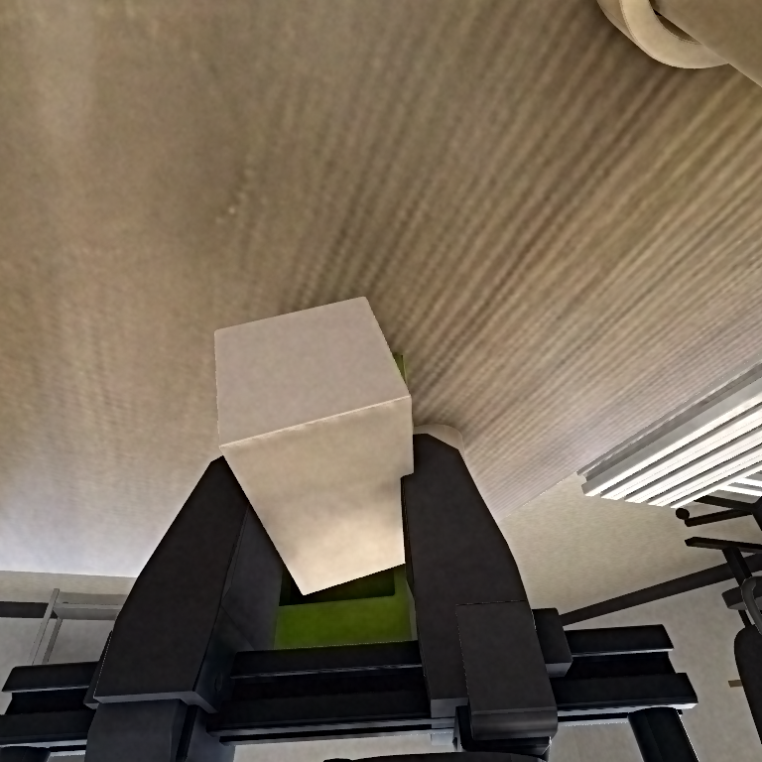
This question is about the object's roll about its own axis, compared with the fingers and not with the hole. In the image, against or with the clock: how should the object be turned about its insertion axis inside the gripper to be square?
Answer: with the clock
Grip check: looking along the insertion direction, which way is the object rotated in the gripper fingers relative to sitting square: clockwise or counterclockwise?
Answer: Counterclockwise
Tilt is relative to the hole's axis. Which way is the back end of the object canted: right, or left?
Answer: It's canted right.
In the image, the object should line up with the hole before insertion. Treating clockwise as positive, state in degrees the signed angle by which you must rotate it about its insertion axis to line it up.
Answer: +13.7°
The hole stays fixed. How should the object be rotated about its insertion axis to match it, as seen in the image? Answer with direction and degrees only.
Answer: clockwise 13.7 degrees
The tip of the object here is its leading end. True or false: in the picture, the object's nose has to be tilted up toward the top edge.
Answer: True
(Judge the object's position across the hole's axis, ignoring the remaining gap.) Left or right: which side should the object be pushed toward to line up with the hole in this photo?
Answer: left
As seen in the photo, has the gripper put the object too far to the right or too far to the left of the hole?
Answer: It has put it too far to the right.
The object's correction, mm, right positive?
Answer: -5.2 mm
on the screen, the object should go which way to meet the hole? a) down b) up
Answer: a
